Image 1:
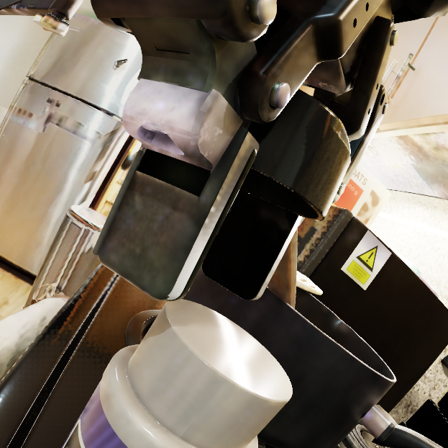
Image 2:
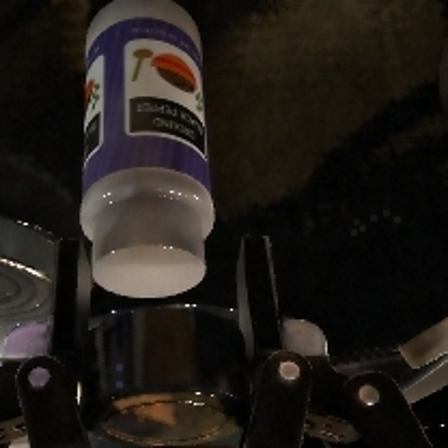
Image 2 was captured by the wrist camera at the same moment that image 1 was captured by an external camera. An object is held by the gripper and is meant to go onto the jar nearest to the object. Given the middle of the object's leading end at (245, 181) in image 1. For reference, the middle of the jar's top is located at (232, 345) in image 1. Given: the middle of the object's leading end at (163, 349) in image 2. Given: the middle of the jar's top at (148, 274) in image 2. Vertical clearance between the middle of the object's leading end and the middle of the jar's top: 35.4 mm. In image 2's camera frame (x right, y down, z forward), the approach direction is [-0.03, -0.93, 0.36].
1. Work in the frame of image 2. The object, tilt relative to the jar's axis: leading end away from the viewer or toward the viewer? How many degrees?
away, 8°
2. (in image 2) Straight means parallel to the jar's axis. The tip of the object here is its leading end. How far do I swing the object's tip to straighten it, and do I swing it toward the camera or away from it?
8°, toward the camera
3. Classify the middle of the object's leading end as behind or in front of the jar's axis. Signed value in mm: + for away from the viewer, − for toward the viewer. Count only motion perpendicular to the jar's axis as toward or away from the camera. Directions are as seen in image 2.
-23.2
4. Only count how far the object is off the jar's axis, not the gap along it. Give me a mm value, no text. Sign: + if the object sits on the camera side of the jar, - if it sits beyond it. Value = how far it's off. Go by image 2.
23.2
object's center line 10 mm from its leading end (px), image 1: (261, 148)
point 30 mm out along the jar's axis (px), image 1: (304, 244)
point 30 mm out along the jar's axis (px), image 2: (150, 357)
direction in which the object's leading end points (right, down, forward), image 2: [-0.04, -0.88, 0.48]
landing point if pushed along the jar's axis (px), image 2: (160, 238)
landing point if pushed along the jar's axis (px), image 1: (175, 290)
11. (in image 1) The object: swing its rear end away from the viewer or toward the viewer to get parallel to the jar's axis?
toward
